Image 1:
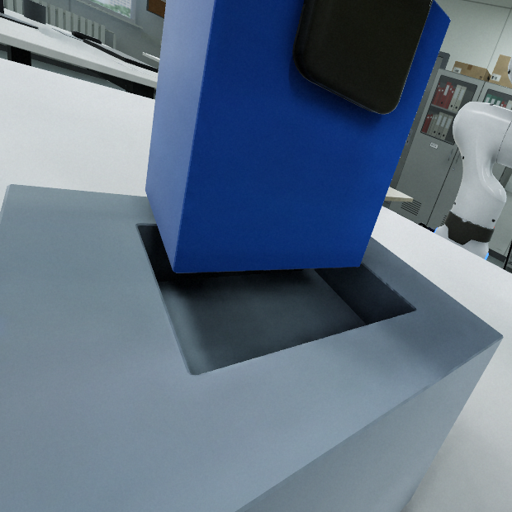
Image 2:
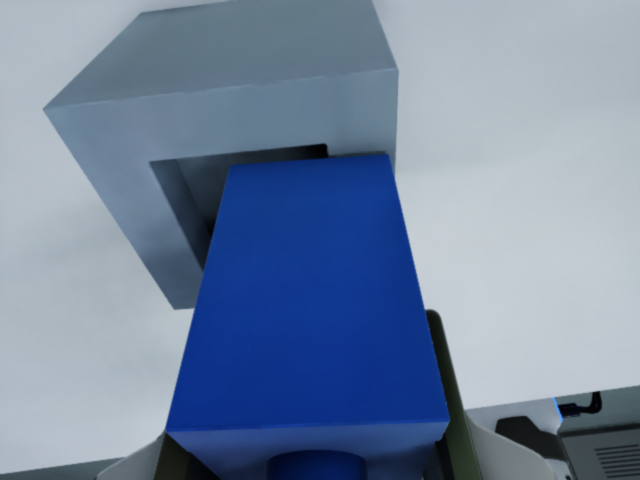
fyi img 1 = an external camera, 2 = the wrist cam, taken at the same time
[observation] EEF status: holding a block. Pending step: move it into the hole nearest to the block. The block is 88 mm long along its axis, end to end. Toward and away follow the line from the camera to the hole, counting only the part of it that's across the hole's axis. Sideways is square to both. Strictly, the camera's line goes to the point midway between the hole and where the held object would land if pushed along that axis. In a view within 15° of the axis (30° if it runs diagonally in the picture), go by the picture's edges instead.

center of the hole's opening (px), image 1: (288, 270)
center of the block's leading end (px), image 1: (258, 231)
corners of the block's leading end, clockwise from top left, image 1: (144, 190), (299, 210), (360, 267), (173, 274)
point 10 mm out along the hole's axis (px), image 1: (297, 236)
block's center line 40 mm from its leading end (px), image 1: (292, 90)
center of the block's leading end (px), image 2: (315, 217)
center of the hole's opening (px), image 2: (256, 220)
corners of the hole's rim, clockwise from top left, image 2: (147, 161), (327, 143), (340, 265), (204, 276)
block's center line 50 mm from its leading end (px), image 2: (315, 367)
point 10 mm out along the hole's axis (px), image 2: (252, 242)
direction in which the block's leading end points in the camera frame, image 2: [-0.01, -0.73, 0.68]
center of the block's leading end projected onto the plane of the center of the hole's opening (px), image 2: (315, 213)
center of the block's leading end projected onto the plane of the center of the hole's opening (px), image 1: (257, 236)

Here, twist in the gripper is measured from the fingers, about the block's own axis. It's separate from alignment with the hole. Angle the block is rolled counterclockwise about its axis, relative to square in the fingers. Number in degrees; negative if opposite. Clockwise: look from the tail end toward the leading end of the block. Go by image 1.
-1

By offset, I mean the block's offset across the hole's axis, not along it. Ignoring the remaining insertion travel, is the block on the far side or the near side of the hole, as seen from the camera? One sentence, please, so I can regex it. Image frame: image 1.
It is on the far side.

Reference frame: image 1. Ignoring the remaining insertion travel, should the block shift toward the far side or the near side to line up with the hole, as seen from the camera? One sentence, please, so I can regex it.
It should shift toward the near side.

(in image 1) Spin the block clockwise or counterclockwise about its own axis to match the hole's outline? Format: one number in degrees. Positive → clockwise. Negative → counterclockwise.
-2

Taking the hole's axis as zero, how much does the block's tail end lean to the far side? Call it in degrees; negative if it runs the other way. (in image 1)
0

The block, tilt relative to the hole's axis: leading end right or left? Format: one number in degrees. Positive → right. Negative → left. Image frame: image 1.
-1

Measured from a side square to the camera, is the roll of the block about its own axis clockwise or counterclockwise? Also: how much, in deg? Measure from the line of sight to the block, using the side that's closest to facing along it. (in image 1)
counterclockwise, 23 degrees

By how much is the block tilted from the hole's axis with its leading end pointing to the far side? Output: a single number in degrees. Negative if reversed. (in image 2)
-1

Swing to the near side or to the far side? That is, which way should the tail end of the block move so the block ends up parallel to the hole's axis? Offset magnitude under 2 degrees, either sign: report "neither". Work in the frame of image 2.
neither
